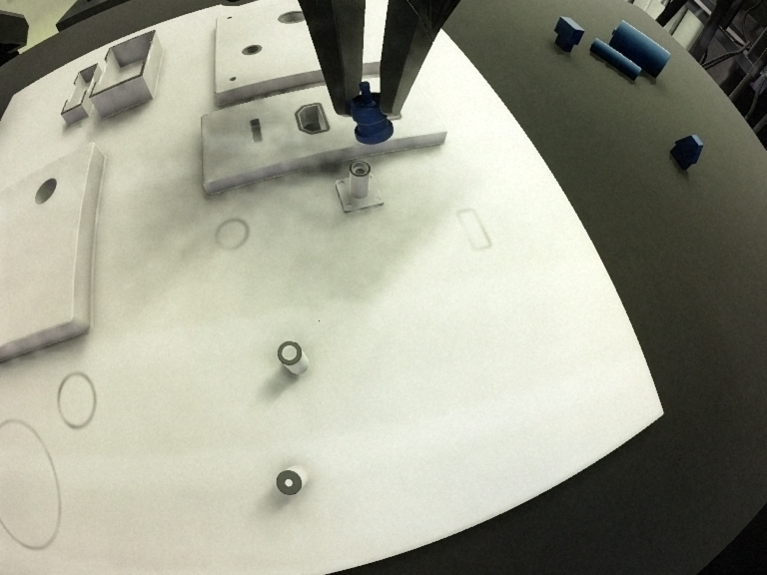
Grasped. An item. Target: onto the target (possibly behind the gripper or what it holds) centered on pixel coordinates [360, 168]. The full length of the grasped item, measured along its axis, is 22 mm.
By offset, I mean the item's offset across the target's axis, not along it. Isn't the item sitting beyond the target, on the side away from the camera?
Yes
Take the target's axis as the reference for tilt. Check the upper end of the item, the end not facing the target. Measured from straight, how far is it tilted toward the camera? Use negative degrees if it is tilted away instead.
-10°
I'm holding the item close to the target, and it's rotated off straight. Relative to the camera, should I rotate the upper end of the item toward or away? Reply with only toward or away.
toward
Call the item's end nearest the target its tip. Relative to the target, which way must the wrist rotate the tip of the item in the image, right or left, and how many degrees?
Left, 13 degrees
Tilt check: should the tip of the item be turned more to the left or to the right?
left
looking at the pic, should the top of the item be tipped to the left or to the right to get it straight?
right
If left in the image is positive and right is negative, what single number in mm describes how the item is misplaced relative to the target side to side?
-4.8 mm
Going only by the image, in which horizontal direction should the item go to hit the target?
Leftward
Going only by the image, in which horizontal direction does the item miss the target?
Rightward
